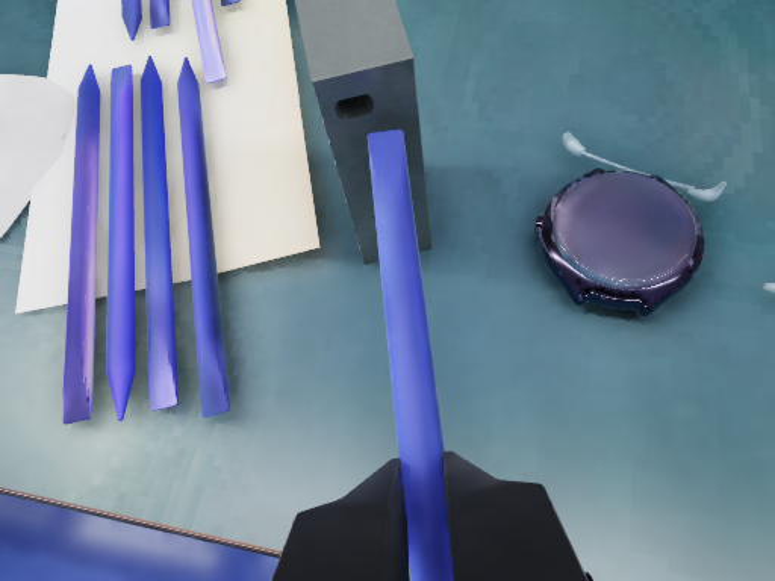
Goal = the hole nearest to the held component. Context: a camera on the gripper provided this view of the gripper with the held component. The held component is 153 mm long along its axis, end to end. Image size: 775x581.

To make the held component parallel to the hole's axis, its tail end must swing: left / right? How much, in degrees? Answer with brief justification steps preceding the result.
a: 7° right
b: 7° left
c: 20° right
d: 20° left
Leading end at [384, 132]
50 mm back along its center line: [407, 330]
If it were straight, that would be at [436, 321]
The difference has a component of 30.2 px left
At about 5.13 px/mm, that's 30.2 / 5.13 = 5.9 mm
Its tail end leans asin(5.9 / 50) = 7° that way, so its leading end points right
So: a

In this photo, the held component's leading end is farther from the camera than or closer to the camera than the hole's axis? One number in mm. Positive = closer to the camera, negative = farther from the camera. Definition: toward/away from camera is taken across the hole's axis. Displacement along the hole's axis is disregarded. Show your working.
Leading end at [384, 132], hole at [354, 107]
Gap along the axis ≈ 7.3 mm
Pushed straight in, it lands at [378, 109]
Its miss has a component of 8.6 px farther from the camera
Scale that way ≈ 3.1 px/mm
Offset = 8.6 / 3.1 = 2.8 mm
So: -2.8

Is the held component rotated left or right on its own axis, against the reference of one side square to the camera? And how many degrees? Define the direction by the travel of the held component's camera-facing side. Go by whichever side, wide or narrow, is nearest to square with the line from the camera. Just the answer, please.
1° left

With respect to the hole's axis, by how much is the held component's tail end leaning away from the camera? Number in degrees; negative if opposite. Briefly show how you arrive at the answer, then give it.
Leading end at [384, 132]
50 mm back along its center line: [407, 330]
If it were straight, that would be at [436, 321]
The difference has a component of 3.5 px farther from the camera
At about 2.17 px/mm, that's 3.5 / 2.17 = 1.6 mm
Its tail end leans asin(1.6 / 50) = 2° that way, so its leading end points closer to the camera
So: +2
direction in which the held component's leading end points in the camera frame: [-0.09, -0.89, 0.44]
